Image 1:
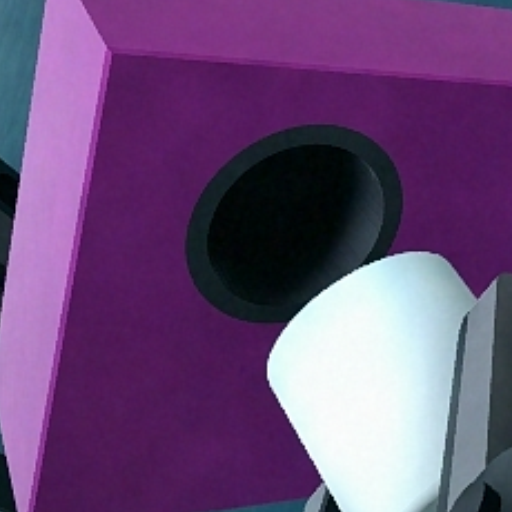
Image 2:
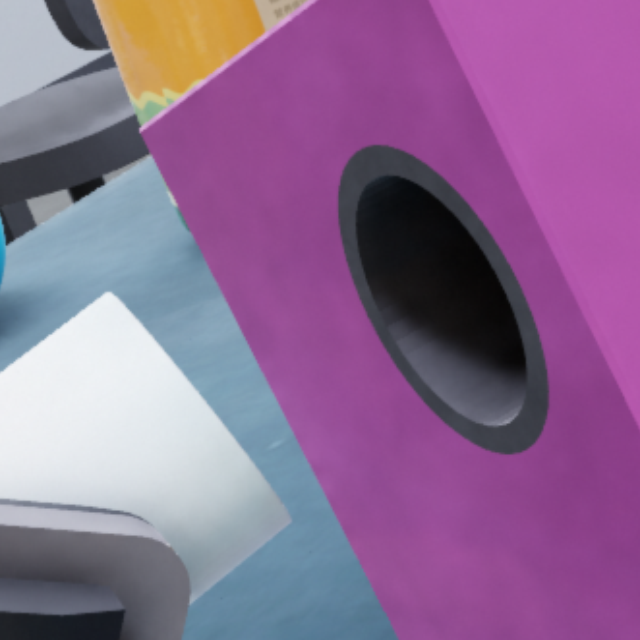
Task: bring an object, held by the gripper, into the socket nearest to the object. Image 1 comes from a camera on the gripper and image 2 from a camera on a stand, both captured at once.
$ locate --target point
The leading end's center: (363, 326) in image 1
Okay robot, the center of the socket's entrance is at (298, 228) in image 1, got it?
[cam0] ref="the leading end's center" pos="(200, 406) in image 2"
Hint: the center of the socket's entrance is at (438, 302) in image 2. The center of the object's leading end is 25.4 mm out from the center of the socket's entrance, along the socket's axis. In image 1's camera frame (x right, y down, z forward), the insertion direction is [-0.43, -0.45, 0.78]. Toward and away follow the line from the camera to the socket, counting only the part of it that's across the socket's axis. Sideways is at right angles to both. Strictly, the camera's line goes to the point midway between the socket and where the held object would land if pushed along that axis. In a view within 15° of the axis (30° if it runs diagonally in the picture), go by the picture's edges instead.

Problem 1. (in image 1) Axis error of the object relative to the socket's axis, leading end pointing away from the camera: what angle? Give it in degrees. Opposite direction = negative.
-18

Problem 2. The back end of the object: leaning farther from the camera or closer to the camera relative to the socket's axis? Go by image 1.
farther

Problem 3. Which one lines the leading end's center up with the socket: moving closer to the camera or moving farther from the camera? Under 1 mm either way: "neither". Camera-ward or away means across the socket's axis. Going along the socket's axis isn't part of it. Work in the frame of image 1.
farther

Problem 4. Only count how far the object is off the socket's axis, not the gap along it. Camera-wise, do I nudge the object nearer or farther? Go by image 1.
farther
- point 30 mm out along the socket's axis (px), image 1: (391, 362)
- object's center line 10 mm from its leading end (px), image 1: (407, 394)
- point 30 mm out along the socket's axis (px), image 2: (159, 455)
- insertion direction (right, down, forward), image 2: [0.77, -0.43, 0.48]
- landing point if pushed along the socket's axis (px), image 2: (436, 279)
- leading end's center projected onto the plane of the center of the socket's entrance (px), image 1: (287, 216)

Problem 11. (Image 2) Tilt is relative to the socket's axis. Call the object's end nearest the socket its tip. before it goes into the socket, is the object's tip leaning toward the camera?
yes

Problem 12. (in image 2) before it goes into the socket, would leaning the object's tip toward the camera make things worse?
yes
